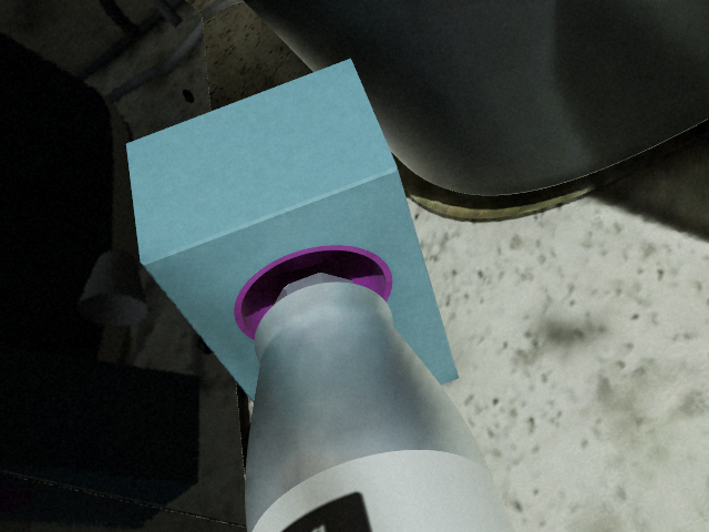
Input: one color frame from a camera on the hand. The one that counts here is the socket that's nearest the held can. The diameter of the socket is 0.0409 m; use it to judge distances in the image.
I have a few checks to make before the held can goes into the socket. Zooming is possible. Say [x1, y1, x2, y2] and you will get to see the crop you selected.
[140, 102, 570, 532]
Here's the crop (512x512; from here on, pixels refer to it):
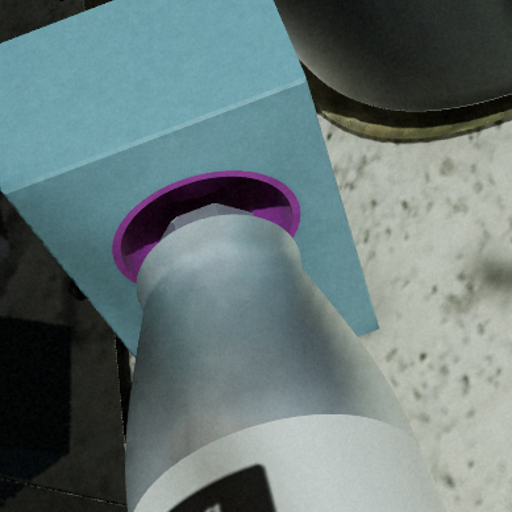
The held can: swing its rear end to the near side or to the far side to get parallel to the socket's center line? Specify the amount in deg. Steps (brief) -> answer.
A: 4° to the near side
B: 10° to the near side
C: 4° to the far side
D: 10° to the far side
Leading end at (210, 245)
50 mm back along its center line: (259, 429)
If it were straight, that would be at (269, 450)
The difference has a component of 18.8 px to the near side
At about 2.15 px/mm, that's 18.8 / 2.15 = 8.7 mm
Its rear end leans asin(8.7 / 50) = 10° that way, so its leading end points to the far side
Final answer: D
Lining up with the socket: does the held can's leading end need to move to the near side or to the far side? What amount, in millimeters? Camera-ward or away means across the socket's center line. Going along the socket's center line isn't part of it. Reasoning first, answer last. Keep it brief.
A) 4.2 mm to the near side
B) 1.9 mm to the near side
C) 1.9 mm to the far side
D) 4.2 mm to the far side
Leading end at (210, 245), socket at (208, 235)
Gap along the axis ≈ 5.7 mm
Pushed straight in, it lands at (204, 225)
Its miss has a component of 10.8 px to the near side
Scale that way ≈ 2.57 px/mm
Offset = 10.8 / 2.57 = 4.2 mm
Final answer: D
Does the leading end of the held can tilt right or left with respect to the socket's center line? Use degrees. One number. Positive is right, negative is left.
1
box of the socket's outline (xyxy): [120, 176, 292, 287]
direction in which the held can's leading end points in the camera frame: [-0.22, -0.64, 0.74]
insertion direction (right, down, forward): [-0.26, -0.75, 0.61]
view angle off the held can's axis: 45°
